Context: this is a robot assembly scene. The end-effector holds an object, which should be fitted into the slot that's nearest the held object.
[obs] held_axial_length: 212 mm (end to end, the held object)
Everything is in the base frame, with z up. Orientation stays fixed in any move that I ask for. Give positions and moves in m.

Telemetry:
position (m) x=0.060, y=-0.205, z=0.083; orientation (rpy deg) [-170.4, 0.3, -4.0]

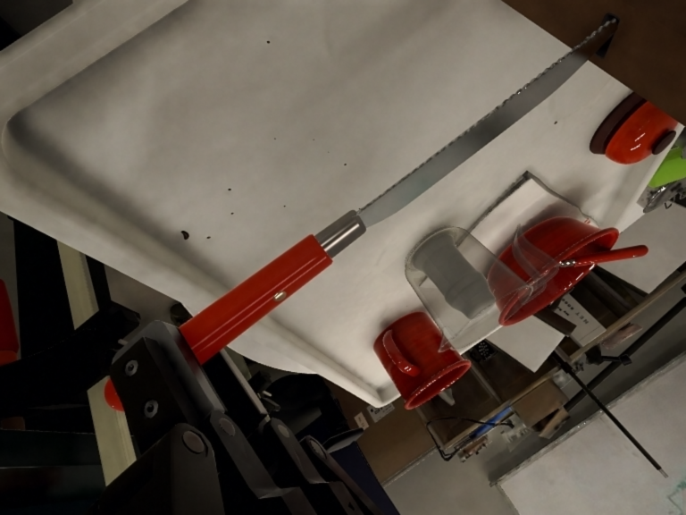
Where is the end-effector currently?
x=0.060, y=-0.205, z=0.083
